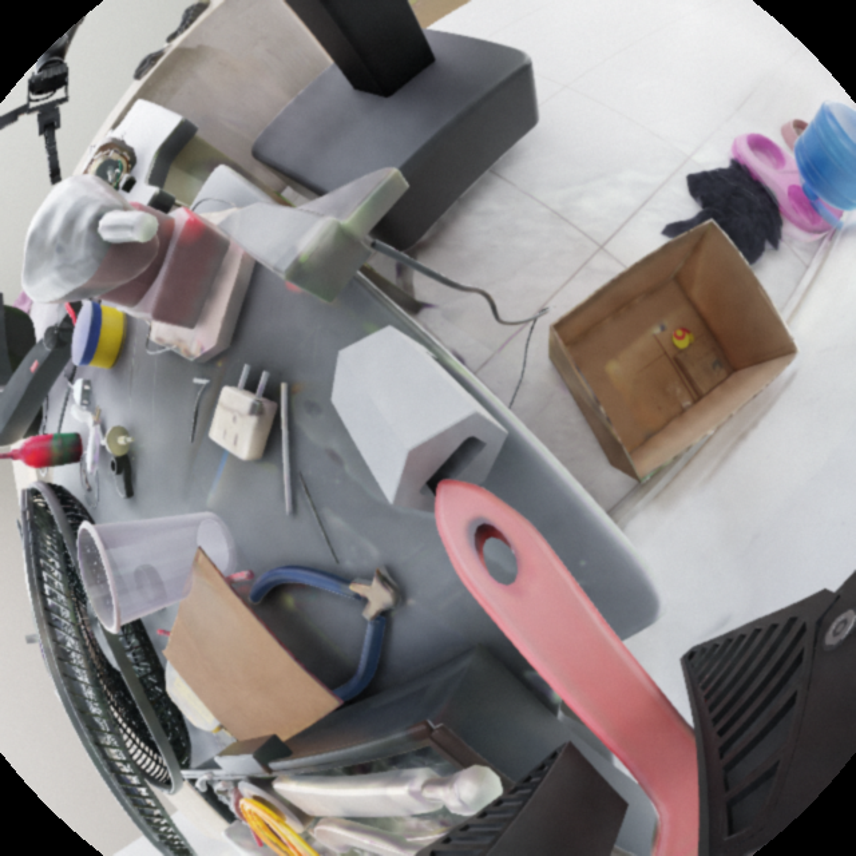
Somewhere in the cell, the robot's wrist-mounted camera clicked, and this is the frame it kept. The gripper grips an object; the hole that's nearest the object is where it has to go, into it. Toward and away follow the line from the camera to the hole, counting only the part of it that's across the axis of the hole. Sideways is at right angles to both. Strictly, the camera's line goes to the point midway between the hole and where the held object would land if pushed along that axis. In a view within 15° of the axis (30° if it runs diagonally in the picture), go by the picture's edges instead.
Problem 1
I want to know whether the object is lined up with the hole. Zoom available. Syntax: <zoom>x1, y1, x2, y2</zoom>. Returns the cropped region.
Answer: <zoom>260, 390, 580, 710</zoom>
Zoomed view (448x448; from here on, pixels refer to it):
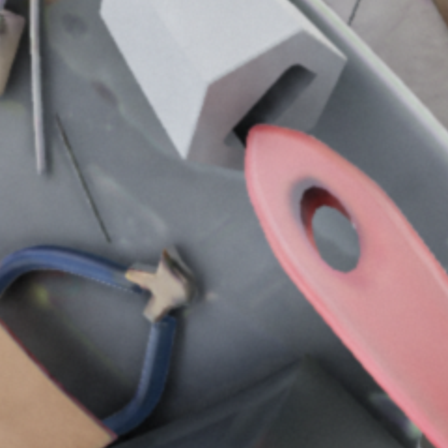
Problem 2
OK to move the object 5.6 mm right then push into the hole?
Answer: No. Swing the object's back end 4° away from the camera, pivoting on its leading end. Turn it 23° counterclockwise, as seen from its back end. Then make that move, and slide it straight in.
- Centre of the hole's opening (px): (269, 109)
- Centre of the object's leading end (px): (257, 134)
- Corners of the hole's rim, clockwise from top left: (294, 60), (318, 74), (247, 151), (218, 143)
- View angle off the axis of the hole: 59°
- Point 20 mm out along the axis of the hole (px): (319, 173)
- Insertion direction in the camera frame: [-0.49, -0.61, 0.62]
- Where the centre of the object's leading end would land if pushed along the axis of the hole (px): (250, 124)
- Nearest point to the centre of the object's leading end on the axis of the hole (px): (276, 118)
